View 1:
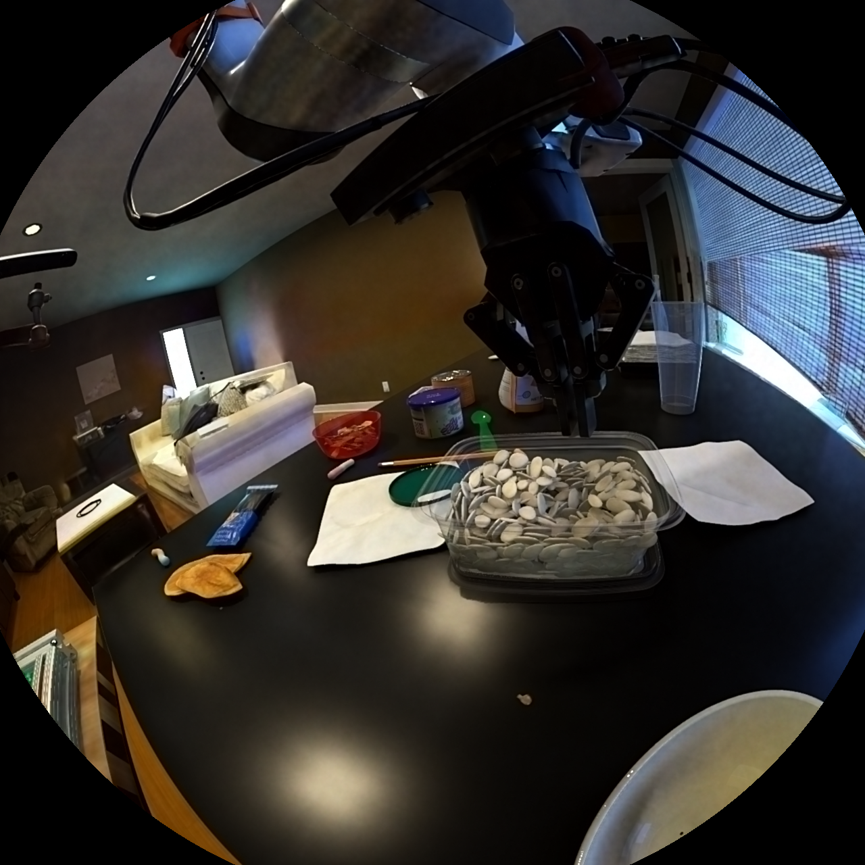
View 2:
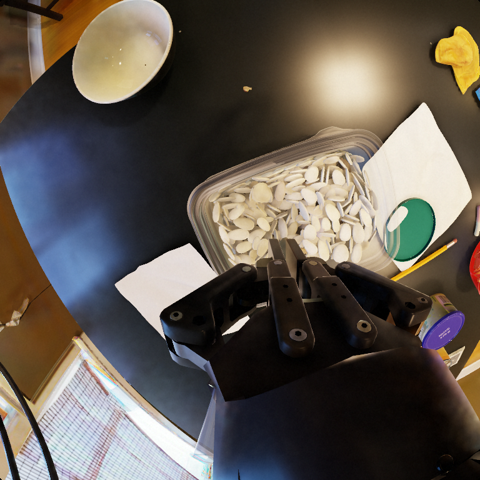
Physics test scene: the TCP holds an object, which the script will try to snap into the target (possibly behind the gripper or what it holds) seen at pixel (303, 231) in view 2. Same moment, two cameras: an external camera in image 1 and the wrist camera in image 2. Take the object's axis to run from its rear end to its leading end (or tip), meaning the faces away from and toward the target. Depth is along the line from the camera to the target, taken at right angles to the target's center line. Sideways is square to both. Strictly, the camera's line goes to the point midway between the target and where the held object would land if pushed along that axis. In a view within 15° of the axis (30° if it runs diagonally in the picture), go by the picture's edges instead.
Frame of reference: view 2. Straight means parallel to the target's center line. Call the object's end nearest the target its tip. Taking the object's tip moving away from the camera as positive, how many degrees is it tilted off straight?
8°
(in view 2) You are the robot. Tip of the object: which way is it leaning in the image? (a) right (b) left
b
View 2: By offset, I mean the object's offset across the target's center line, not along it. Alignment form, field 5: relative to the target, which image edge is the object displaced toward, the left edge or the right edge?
Left edge
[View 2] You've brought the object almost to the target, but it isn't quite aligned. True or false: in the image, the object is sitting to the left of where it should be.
True
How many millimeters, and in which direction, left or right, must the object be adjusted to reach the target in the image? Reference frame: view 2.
20.3 mm, right
